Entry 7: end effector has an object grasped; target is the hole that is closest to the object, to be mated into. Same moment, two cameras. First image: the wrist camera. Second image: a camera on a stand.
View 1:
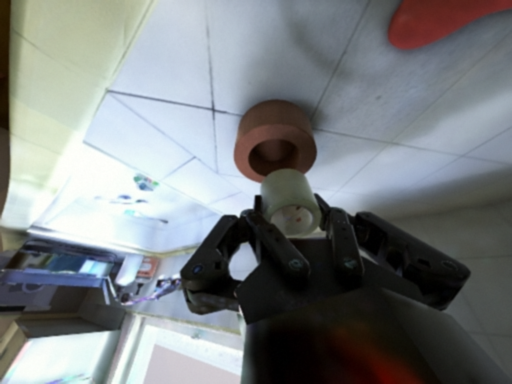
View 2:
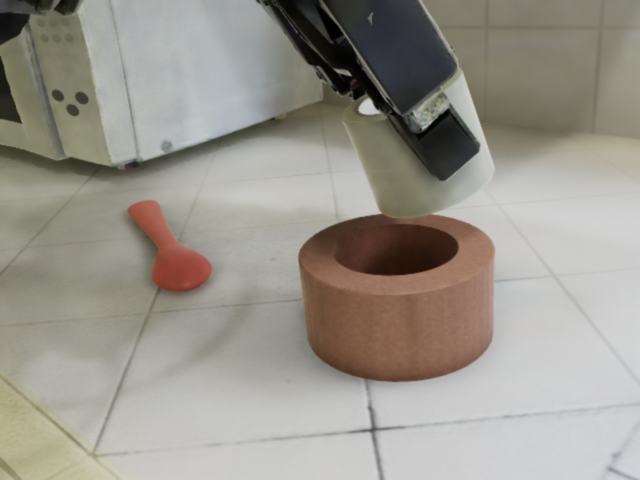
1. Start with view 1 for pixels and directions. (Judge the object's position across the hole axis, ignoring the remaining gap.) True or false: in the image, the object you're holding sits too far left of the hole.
False

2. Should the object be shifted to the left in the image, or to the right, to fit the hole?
It should be shifted to the left.

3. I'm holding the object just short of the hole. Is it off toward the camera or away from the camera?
It's off away from the camera.

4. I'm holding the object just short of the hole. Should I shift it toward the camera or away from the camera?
I should shift it toward the camera.

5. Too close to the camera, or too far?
Too far.

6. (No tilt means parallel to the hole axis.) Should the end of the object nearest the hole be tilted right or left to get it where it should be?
right

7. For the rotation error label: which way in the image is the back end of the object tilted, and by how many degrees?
Right, 5°

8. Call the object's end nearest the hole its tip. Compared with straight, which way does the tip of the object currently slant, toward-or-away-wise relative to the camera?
Away from the camera

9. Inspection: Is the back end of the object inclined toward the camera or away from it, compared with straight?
The back end is inclined 17° toward the camera.
